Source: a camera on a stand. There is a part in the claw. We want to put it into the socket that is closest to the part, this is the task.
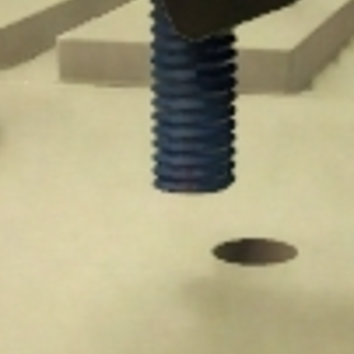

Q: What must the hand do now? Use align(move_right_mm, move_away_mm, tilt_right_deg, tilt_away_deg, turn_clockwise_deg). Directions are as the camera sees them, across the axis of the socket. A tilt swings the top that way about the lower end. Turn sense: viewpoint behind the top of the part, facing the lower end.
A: align(6.2, 6.5, -1, -1, 0)
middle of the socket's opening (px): x=255, y=250
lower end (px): x=194, y=184
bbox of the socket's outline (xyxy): [212, 237, 297, 264]
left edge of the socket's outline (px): x=212, y=250
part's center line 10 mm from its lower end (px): x=193, y=77
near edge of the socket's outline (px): x=256, y=264
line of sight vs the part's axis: 76°
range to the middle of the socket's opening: 14.5 cm
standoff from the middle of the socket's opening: 8.7 mm
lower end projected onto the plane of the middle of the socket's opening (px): x=195, y=270
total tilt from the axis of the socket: 1°
